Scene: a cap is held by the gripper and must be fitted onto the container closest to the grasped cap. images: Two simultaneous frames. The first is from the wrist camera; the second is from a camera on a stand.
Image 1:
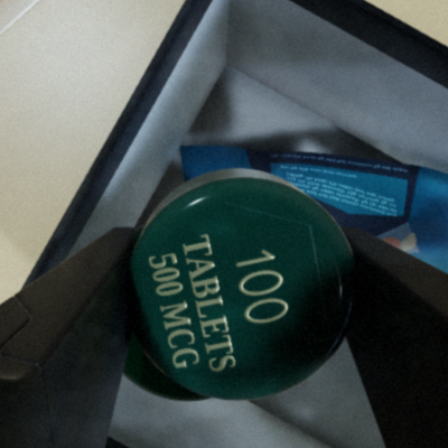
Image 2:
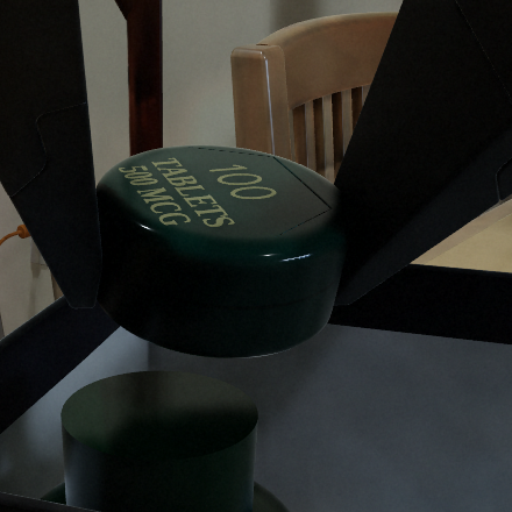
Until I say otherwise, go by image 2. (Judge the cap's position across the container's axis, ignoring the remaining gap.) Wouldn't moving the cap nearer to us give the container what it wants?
Yes
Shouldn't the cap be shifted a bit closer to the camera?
Yes
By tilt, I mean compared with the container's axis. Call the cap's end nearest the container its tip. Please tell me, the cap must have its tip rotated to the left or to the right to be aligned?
To the right.
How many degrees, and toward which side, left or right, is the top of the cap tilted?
4 degrees, right
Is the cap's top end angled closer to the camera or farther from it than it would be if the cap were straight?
It's angled closer to the camera.
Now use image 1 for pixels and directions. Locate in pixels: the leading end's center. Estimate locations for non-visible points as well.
[235, 266]
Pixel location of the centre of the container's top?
[182, 327]
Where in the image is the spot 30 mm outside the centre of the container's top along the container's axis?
[172, 363]
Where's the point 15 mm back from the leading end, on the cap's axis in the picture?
[242, 291]
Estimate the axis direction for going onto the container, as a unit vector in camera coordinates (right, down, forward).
[-0.02, 0.01, 1.00]
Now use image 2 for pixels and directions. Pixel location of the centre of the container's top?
[159, 411]
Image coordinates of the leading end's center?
[212, 293]
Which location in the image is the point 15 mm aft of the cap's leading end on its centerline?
[223, 208]
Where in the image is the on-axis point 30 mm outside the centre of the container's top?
[159, 220]
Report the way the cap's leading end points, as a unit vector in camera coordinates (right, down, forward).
[-0.08, 0.75, 0.65]
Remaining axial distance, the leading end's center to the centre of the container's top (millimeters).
13.6 mm
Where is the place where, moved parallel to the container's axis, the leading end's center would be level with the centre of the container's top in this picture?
[210, 368]
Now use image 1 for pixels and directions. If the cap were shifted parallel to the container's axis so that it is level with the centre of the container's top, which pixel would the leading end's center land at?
[233, 260]
